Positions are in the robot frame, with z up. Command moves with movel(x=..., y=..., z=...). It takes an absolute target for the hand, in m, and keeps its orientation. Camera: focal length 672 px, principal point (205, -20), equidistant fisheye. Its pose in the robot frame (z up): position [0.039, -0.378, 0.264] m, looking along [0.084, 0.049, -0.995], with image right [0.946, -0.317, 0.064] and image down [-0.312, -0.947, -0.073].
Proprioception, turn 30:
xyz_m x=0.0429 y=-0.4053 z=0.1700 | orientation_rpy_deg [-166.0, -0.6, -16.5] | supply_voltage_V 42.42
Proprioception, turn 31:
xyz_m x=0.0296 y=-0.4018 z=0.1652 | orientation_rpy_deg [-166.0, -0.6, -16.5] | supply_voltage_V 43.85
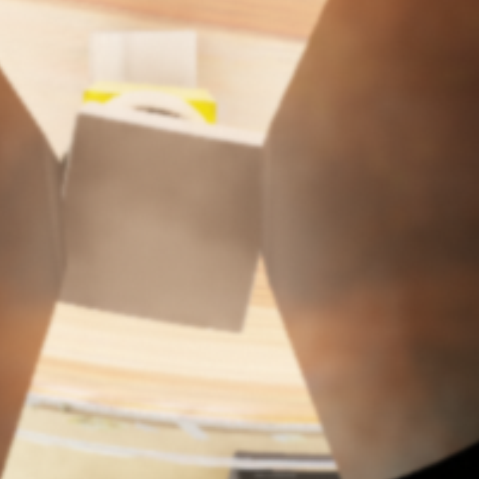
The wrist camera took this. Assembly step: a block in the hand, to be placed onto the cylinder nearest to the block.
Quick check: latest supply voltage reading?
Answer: 43.85 V

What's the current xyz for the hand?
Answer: x=0.0296 y=-0.4018 z=0.1652
